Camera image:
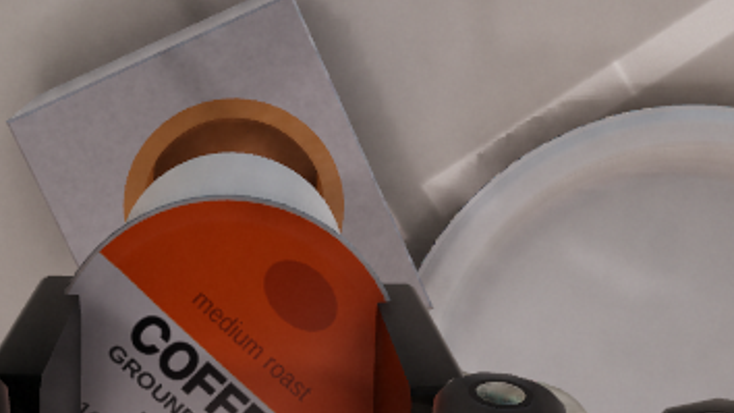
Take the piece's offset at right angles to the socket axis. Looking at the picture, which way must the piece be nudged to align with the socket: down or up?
Down
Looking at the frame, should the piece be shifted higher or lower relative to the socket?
Lower
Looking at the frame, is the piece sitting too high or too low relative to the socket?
Too high
